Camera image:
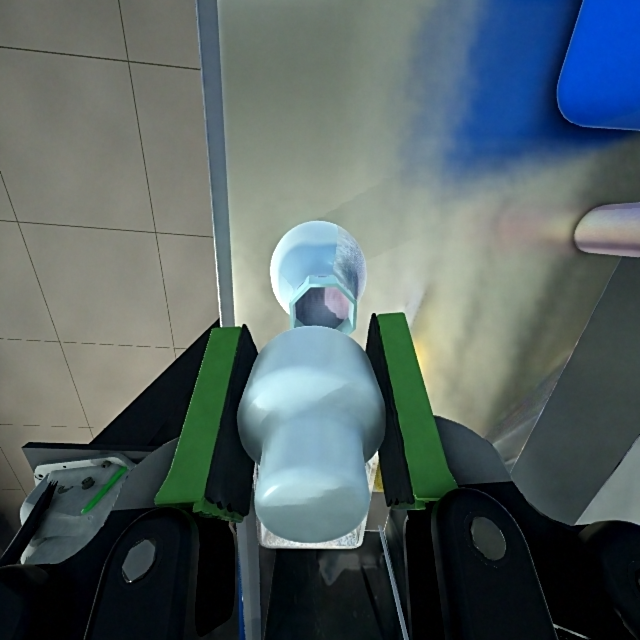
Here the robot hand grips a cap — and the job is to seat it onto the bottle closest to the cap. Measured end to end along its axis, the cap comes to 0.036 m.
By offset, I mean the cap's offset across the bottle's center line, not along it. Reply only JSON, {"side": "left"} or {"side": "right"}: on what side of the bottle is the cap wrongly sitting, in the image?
{"side": "left"}

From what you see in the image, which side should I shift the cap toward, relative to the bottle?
The right

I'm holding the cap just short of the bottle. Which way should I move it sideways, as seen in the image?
Right.

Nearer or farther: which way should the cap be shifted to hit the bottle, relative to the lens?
Nearer

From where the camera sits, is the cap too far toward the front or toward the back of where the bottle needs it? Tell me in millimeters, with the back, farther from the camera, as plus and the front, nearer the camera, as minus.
+7.3 mm

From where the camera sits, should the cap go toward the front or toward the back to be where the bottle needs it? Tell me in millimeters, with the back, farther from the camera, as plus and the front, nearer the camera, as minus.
-7.3 mm
